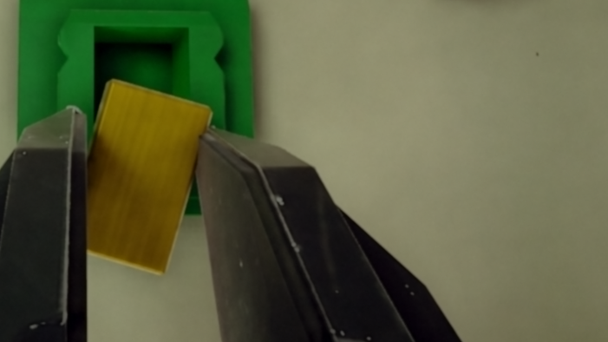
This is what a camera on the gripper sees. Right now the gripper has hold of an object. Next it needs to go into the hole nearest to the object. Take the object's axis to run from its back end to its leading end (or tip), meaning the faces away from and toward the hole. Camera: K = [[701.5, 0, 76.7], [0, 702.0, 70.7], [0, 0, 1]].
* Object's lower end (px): (132, 165)

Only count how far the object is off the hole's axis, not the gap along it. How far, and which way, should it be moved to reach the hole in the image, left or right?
2.7 mm right
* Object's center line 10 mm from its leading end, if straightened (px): (140, 165)
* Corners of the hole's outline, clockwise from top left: (93, 25), (189, 26), (192, 180), (92, 179)

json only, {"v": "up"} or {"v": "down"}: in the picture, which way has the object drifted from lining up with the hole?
{"v": "down"}

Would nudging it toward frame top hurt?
No

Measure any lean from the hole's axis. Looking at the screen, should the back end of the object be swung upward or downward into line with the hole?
upward

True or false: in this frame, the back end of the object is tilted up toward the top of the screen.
False
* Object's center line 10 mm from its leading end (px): (136, 174)

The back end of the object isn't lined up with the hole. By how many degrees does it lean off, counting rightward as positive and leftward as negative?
-4°

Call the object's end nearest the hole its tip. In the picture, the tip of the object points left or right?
right

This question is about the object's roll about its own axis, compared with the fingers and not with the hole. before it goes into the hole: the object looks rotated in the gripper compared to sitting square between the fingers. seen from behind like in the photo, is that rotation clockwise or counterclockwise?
clockwise

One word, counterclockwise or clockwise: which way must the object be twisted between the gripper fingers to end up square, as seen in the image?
counterclockwise
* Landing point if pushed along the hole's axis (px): (127, 165)
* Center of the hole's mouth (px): (142, 101)
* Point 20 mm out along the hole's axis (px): (161, 89)

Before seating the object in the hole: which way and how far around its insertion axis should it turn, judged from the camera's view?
counterclockwise 16°

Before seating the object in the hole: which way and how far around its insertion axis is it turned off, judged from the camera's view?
clockwise 16°

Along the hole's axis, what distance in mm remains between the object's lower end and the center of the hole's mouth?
Unclear when looking along the axis: probably 0 to 12 mm. A side view would help.
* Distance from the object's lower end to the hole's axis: 11.7 mm
